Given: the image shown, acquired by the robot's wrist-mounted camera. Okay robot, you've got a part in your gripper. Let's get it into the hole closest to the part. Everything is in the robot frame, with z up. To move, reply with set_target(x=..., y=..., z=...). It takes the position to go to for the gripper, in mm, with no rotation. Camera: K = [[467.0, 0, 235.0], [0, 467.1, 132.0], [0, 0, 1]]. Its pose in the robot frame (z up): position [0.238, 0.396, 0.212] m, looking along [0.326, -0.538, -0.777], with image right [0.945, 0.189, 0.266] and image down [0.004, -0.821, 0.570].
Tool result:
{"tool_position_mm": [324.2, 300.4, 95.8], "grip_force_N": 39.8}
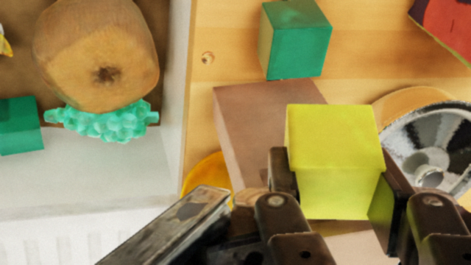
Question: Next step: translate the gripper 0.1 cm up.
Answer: set_target(x=324.2, y=300.4, z=96.8)
